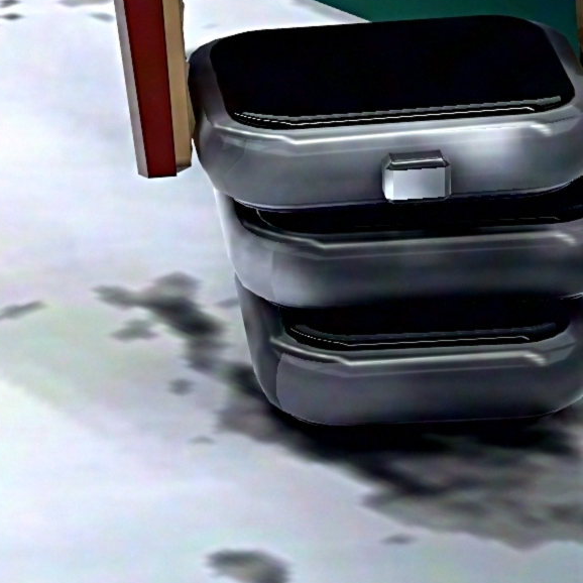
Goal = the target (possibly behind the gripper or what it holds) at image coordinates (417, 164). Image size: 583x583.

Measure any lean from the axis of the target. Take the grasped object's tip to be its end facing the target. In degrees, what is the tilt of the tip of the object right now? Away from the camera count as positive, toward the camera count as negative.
-2°
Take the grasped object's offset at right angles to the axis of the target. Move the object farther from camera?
Yes
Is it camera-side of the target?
Yes.
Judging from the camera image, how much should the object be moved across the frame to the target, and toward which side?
3 mm toward the right
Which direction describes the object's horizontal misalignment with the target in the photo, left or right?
Left
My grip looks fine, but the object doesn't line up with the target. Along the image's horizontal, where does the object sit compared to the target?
To the left of it.
